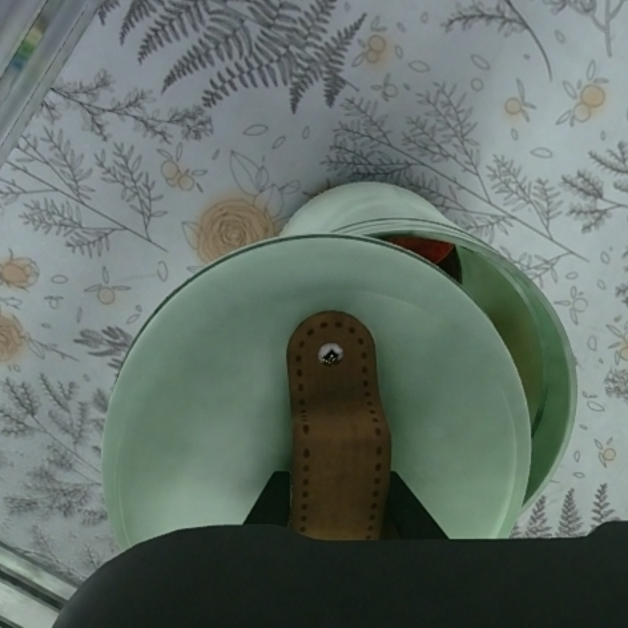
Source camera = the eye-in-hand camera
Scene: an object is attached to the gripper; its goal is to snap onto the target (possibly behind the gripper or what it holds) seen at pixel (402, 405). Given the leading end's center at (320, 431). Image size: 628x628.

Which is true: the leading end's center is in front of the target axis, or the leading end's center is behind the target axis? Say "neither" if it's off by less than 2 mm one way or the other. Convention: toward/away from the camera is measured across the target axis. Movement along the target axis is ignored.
neither
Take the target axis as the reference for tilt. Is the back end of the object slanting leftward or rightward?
It slants rightward.
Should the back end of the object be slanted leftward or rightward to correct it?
It should be slanted leftward.
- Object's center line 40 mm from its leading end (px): (333, 519)
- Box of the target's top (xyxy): [223, 230, 577, 564]
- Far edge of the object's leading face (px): (344, 606)
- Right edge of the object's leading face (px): (514, 398)
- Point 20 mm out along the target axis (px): (411, 439)
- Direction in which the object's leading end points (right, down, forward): [-0.12, -0.17, 0.98]
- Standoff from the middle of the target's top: 0.0083 m
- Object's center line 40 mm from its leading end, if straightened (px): (318, 522)
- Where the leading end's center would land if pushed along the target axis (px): (321, 417)
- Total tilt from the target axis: 5 degrees
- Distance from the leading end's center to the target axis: 0.0240 m
